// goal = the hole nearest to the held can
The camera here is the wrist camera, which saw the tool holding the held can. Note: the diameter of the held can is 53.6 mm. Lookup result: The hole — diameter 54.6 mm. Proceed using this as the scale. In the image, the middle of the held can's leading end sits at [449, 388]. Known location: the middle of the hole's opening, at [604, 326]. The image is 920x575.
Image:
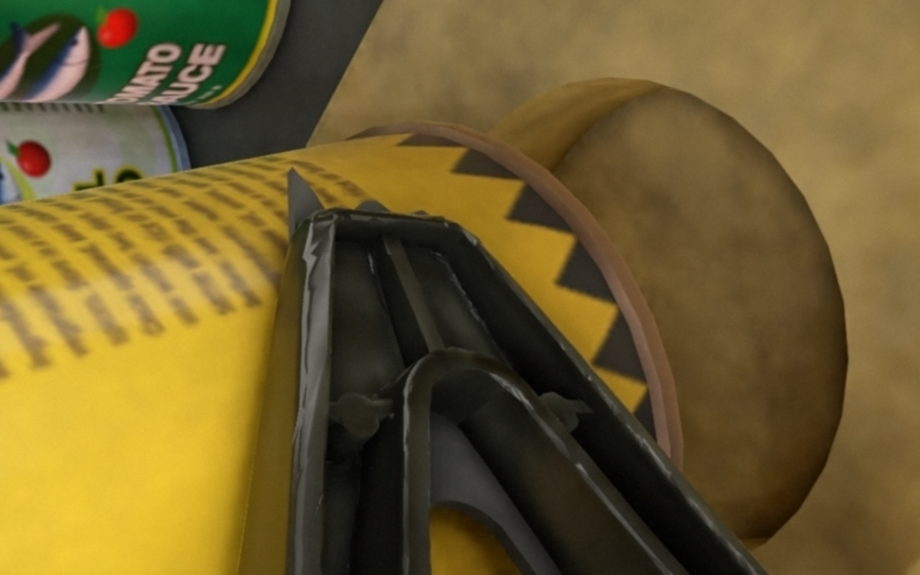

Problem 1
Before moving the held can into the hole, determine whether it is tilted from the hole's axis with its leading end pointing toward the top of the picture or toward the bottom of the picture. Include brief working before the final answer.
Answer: Leading end at [449, 388]
30 mm back along its center line: [203, 486]
If it were straight, that would be at [202, 439]
The difference has a component of 45.9 px toward the bottom of the picture
At about 12.28 px/mm, that's 45.9 / 12.28 = 3.7 mm
Its back end leans asin(3.7 / 30) = 7° that way, so its leading end points toward the top of the picture
Answer: Up

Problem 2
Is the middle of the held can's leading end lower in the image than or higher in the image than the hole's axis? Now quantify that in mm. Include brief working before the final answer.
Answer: Leading end at [449, 388], hole at [604, 326]
Gap along the axis ≈ 22.6 mm
Pushed straight in, it lands at [587, 360]
Its miss has a component of 29.6 px toward the bottom of the picture
Scale that way ≈ 9.14 px/mm
Offset = 29.6 / 9.14 = 3.2 mm
Answer: Lower, 3.2 mm

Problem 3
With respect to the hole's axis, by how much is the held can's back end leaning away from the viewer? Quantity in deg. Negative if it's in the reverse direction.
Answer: 3

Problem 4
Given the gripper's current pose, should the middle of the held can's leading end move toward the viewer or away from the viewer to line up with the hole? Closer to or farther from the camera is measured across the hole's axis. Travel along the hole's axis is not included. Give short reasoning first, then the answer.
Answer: Leading end at [449, 388], hole at [604, 326]
Gap along the axis ≈ 22.6 mm
Pushed straight in, it lands at [587, 360]
Its miss has a component of 23.6 px away from the viewer
Scale that way ≈ 7.32 px/mm
Offset = 23.6 / 7.32 = 3.2 mm
Answer: Toward
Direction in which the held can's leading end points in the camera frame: [0.74, -0.17, 0.65]
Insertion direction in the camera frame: [0.74, -0.03, 0.67]
